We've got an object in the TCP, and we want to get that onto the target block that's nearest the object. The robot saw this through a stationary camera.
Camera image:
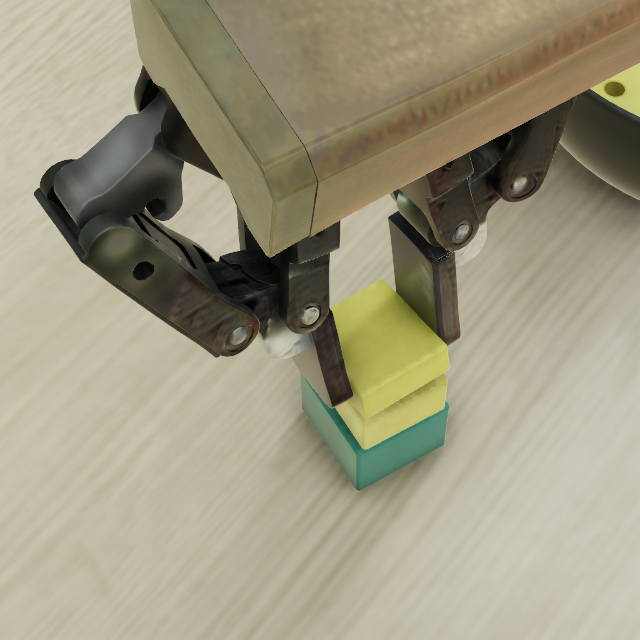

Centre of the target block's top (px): [377, 358]
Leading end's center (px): [376, 359]
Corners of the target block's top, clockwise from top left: [306, 338], [389, 297], [450, 379], [364, 424]
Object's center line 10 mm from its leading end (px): [372, 336]
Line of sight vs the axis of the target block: 32 degrees

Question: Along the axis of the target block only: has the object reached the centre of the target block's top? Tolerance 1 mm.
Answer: No
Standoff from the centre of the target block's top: 6.8 mm
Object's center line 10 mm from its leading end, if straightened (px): [377, 340]
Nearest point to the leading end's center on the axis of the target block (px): [377, 345]
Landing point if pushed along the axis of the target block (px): [376, 372]

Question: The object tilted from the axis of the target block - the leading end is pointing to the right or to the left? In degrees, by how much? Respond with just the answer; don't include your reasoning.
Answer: Right, 8 degrees

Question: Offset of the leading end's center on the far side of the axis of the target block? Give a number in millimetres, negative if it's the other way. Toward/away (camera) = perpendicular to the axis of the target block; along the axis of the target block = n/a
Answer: -4.6

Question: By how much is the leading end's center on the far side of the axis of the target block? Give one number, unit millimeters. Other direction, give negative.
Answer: -4.6

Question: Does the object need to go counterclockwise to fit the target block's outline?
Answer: No

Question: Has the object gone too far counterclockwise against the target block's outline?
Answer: Yes

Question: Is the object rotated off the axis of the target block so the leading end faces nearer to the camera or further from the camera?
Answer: Nearer

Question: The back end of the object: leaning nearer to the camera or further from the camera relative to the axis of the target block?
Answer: Further
